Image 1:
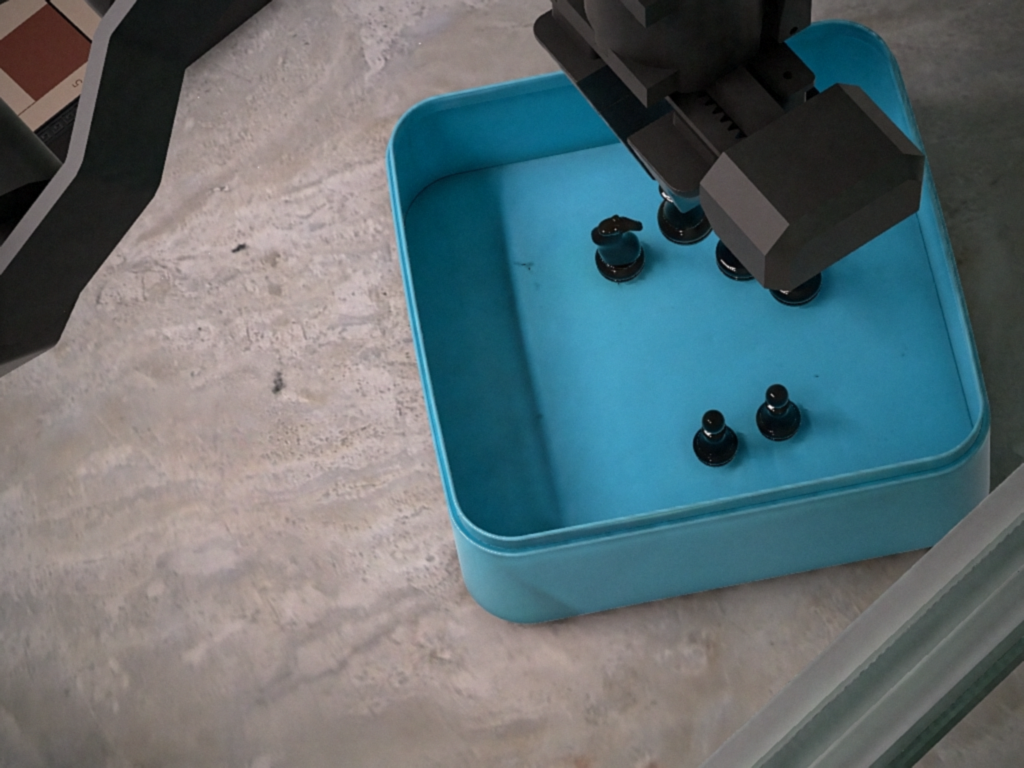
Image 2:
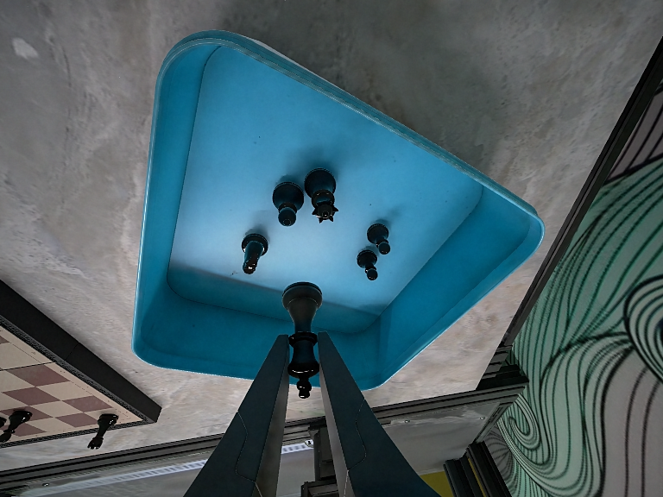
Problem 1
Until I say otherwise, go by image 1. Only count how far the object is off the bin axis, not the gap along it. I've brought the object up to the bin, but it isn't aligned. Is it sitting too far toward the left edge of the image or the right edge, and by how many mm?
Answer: The right edge, 4.9 mm
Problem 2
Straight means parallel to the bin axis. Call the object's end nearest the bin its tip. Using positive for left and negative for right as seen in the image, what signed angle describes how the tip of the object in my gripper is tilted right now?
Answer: -4.5°
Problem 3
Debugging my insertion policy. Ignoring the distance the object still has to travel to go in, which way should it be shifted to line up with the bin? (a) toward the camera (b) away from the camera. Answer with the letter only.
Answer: a
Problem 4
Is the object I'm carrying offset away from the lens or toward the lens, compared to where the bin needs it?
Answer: It's offset away from the lens.
